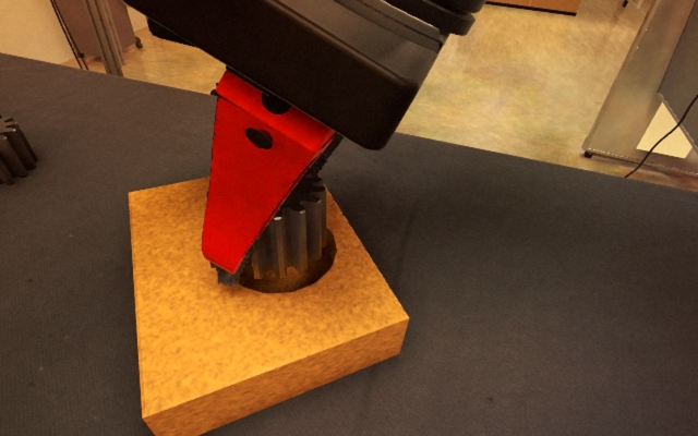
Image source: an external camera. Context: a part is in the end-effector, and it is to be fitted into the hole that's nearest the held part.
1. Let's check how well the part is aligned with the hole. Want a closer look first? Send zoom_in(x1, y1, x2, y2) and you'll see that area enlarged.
zoom_in(160, 140, 400, 380)
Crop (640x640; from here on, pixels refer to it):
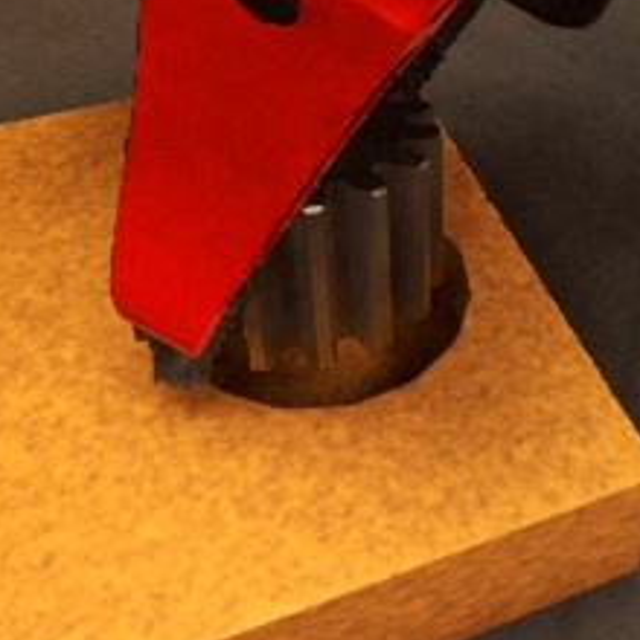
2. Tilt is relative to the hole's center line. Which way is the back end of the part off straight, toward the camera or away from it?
Away from the camera, by 10.1°.
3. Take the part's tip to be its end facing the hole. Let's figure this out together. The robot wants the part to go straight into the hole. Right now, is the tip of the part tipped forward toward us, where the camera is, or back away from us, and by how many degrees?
Forward toward us, 10.1 degrees.
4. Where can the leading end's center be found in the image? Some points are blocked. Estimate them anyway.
(300, 278)
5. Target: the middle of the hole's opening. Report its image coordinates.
(320, 288)
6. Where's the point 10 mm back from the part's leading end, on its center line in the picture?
(295, 222)
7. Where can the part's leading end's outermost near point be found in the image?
(309, 371)
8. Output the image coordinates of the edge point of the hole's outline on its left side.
(164, 305)
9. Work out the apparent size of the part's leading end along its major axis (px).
292 px
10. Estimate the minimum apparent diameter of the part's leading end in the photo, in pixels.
166 px
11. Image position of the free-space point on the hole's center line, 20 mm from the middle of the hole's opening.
(311, 190)
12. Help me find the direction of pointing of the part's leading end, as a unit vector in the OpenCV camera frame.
[-0.03, 0.85, 0.53]
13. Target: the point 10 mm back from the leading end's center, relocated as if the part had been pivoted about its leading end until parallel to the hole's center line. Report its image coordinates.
(295, 230)
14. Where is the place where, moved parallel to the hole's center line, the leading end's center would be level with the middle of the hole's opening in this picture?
(302, 298)
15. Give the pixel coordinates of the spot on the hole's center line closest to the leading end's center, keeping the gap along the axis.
(318, 268)
